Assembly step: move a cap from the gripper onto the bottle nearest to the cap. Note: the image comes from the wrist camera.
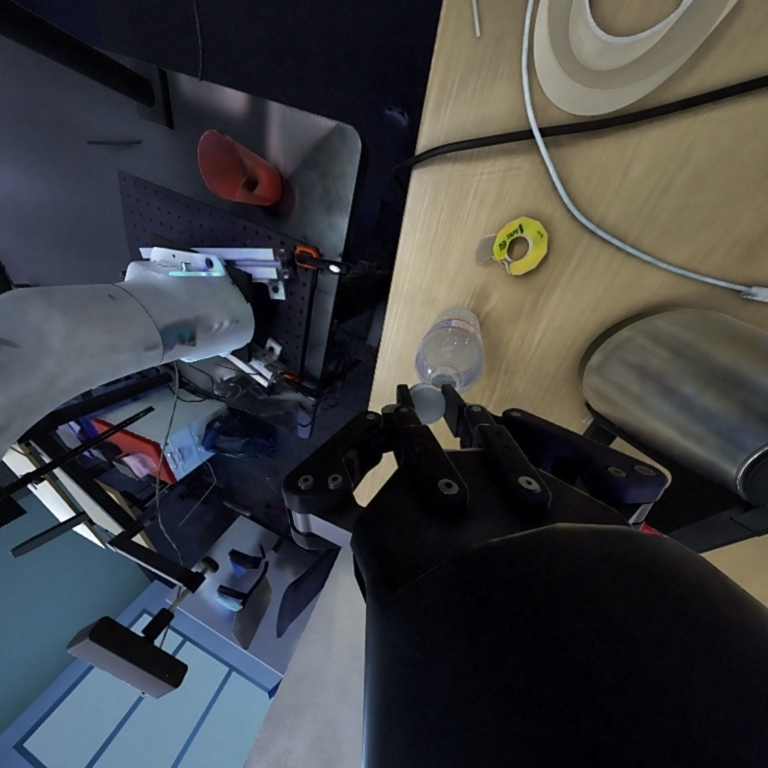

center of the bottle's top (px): (443, 385)
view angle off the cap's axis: 20°
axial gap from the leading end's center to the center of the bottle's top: 15.6 mm
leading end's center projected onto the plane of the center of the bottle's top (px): (426, 391)
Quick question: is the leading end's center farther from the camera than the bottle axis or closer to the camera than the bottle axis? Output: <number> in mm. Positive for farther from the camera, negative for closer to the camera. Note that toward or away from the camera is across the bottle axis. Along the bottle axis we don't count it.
9.1
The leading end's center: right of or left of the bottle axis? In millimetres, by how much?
left, 11.0 mm
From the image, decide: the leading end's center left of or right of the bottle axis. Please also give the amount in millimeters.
left, 11.0 mm
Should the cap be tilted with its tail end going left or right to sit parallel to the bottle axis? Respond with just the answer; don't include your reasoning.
left
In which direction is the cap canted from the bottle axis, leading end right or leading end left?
left
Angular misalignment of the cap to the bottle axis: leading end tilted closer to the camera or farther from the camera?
farther
